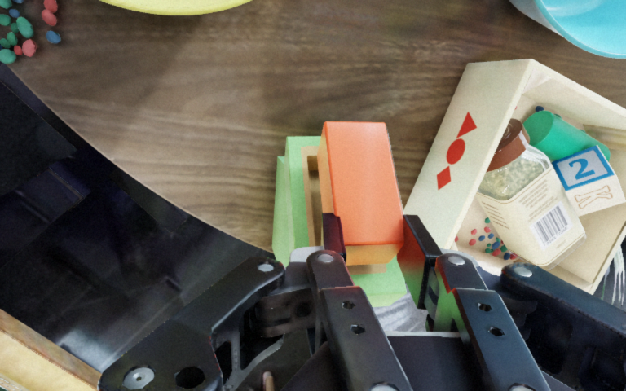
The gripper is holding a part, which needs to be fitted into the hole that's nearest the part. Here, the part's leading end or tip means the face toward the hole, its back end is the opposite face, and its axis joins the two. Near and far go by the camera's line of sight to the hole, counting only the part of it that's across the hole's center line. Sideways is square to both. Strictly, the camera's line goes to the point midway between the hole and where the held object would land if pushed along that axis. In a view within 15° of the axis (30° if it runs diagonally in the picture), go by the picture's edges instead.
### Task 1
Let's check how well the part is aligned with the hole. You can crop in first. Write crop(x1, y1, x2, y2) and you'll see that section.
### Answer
crop(180, 80, 420, 320)
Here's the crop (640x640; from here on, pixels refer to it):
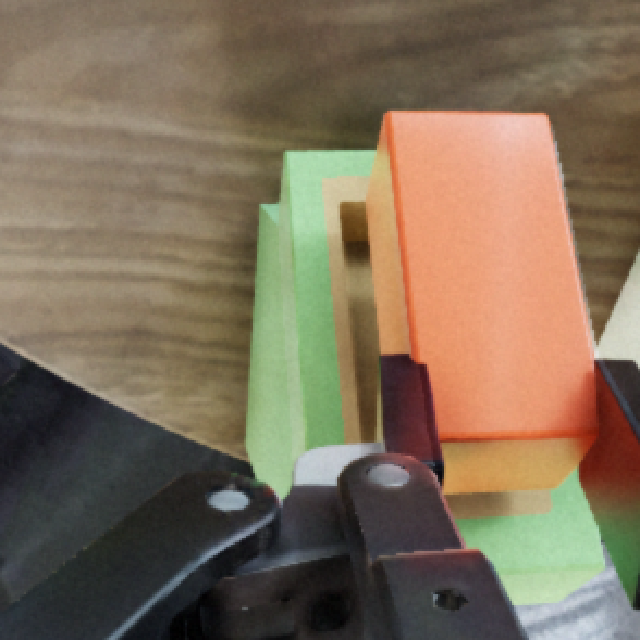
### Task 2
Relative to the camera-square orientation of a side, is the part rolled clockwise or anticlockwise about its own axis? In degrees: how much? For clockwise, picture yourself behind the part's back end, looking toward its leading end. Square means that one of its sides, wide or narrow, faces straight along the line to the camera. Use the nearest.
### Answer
anticlockwise, 32°
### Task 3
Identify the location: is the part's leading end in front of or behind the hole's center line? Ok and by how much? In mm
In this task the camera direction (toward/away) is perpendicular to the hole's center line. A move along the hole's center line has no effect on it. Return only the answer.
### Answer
in front, 2 mm
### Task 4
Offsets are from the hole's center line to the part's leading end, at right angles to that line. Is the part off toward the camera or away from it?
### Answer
toward
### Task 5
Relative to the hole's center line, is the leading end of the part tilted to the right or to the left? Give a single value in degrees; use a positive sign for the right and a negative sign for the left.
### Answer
-1
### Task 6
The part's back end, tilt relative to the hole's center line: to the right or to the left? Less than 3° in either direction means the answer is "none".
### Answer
none
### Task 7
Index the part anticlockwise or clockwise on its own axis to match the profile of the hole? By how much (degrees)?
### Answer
0°
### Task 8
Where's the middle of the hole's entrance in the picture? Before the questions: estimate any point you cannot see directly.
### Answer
(430, 334)
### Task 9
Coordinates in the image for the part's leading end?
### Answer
(455, 336)
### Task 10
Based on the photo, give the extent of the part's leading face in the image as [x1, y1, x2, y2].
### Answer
[363, 198, 558, 497]
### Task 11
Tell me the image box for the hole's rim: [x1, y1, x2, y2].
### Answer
[338, 198, 532, 491]
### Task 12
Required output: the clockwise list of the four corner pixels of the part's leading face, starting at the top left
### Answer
(363, 198), (509, 198), (558, 490), (394, 497)
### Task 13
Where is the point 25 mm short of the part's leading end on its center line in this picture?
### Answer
(489, 274)
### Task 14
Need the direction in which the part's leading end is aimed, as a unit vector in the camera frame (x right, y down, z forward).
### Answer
[-0.14, 0.44, 0.89]
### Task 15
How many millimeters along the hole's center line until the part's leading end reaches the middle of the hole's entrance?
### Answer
7 mm
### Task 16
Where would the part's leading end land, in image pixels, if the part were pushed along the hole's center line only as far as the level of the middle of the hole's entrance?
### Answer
(448, 352)
